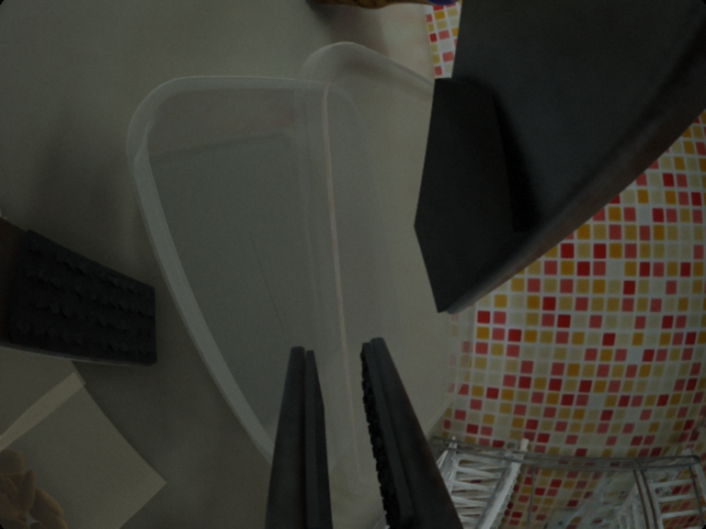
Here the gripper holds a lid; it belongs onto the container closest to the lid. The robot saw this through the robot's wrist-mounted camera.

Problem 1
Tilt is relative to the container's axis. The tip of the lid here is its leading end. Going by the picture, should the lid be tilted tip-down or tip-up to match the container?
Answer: tip-down

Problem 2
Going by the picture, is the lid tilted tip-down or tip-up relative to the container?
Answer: tip-up

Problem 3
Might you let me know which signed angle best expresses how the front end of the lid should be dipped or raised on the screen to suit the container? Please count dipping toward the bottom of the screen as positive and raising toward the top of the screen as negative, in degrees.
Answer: +7°

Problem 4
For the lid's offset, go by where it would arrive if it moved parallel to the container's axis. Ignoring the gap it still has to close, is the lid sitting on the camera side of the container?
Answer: No

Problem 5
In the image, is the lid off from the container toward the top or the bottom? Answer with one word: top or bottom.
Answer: top

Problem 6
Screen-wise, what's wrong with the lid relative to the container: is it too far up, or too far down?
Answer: It's too far up on the screen.

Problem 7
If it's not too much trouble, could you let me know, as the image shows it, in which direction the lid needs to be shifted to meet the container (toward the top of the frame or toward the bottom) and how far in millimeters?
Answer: Toward the bottom of the frame, 2 mm

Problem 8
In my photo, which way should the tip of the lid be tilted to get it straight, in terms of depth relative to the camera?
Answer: Toward the camera

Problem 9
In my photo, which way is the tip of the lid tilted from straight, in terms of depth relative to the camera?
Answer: Away from the camera

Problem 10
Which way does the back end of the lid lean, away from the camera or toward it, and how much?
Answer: Toward the camera, 7 degrees.

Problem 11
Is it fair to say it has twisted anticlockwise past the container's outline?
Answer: No

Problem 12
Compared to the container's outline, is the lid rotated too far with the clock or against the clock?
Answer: with
